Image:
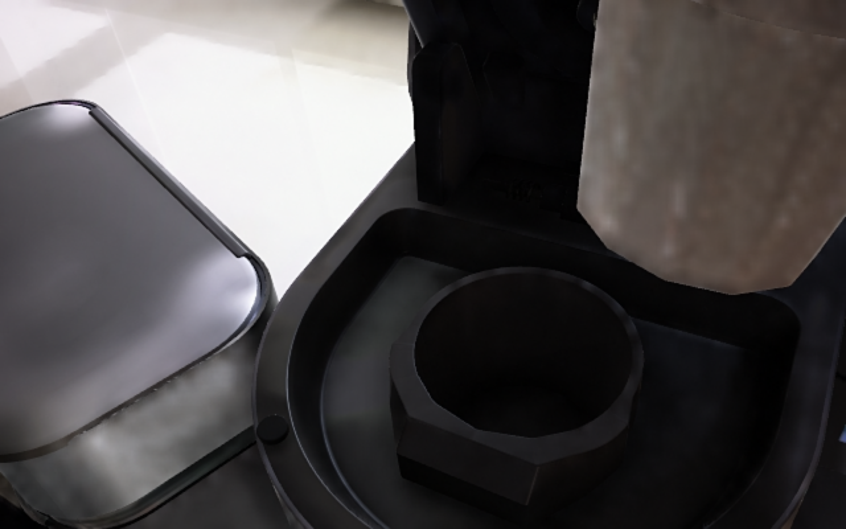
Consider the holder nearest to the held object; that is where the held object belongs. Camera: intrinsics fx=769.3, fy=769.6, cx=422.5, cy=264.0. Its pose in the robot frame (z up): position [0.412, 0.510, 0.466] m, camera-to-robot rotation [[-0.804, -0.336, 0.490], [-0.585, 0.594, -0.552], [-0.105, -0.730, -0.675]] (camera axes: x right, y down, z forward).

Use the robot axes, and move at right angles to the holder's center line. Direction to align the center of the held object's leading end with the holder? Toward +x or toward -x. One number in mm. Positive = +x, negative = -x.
30.1
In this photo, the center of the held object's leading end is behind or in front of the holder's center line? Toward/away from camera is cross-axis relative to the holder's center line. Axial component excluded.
in front
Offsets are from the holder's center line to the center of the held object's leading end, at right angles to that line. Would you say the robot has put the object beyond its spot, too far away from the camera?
No
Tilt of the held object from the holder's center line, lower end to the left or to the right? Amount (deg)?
10 degrees left
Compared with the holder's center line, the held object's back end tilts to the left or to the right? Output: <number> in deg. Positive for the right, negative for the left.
10
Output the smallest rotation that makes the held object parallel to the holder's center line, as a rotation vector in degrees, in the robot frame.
[-10, 7, 0]
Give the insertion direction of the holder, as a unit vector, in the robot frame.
[0.00, 0.00, -1.00]
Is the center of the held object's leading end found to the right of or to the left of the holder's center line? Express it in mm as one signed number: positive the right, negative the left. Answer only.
28.4
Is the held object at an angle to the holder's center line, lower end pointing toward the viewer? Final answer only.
yes
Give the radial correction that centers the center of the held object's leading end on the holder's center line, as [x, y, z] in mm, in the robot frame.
[30.1, 2.4, 0.0]
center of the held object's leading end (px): (689, 219)
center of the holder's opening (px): (521, 348)
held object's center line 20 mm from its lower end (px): (733, 103)
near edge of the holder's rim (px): (508, 438)
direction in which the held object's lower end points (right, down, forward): [-0.09, 0.78, 0.62]
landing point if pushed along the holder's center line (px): (659, 399)
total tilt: 12 degrees
